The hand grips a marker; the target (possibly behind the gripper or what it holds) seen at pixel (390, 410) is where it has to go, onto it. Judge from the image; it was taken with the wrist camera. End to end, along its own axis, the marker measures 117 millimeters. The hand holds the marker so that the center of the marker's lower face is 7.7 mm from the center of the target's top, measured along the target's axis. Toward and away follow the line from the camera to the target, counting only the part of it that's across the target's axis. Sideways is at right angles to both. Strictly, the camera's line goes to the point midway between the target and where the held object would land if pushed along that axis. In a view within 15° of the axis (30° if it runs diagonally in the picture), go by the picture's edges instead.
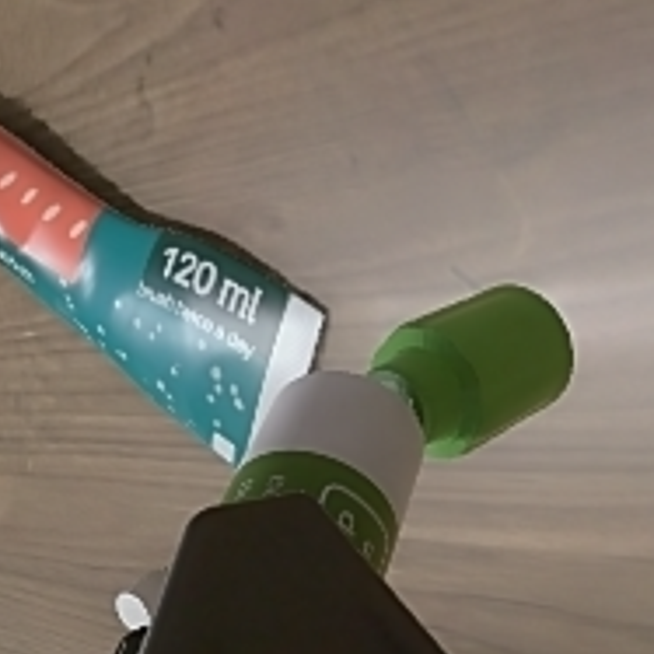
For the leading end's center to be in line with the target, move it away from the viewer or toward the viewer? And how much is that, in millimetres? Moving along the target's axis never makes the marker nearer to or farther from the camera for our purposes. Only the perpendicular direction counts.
0.1 mm away
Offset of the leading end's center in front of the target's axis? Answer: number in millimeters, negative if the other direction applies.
0.1
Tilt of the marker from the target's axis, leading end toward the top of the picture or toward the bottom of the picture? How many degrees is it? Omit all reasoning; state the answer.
25.9 deg up
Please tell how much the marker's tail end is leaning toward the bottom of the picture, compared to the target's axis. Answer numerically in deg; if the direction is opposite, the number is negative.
25.9
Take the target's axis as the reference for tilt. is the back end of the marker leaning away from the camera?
no
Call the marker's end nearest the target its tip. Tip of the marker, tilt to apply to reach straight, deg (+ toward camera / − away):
11.9°
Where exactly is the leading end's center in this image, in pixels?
(347, 432)
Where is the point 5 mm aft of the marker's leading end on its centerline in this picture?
(335, 461)
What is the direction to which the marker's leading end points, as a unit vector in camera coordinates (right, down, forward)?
[0.23, -0.41, 0.88]
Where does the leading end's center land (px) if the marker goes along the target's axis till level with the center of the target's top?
(391, 411)
